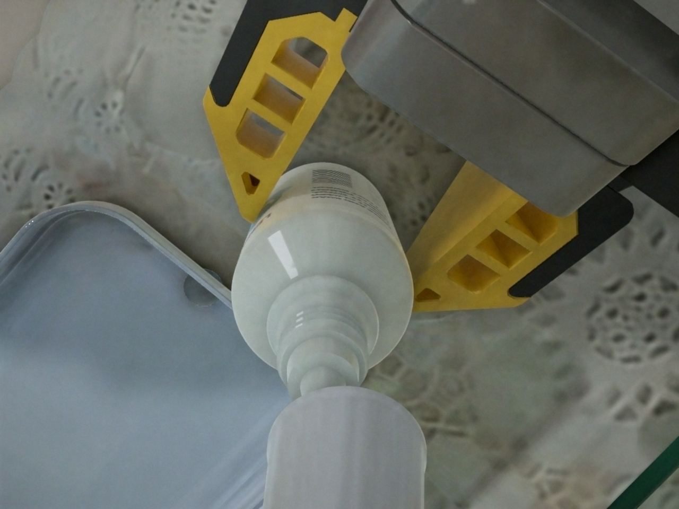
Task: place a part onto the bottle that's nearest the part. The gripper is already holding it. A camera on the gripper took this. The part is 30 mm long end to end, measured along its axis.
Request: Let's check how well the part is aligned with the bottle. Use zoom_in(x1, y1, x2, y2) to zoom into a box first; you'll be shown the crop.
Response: zoom_in(240, 249, 500, 509)
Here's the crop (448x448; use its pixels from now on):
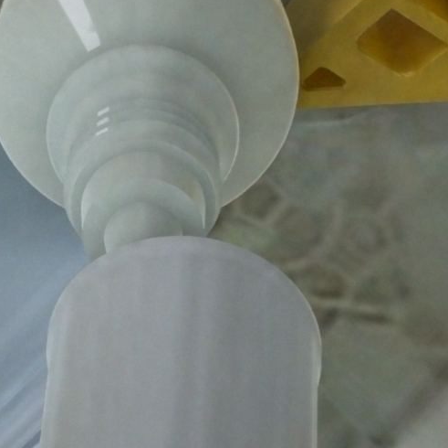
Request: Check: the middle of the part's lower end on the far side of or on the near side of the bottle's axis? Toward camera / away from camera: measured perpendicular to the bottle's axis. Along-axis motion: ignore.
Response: far side
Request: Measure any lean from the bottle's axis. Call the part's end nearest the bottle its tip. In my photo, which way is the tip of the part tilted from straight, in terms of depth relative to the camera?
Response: Toward the camera
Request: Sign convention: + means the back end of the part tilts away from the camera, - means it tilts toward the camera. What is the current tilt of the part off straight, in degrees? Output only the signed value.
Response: +6
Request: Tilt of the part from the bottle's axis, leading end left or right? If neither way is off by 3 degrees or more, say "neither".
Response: right
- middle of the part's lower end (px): (184, 347)
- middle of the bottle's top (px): (143, 265)
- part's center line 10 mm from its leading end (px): (179, 426)
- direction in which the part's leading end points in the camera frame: [0.05, -0.39, 0.92]
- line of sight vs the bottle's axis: 29 degrees
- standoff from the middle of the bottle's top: 11.4 mm
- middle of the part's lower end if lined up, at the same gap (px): (142, 328)
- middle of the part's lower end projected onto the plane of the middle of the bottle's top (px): (181, 282)
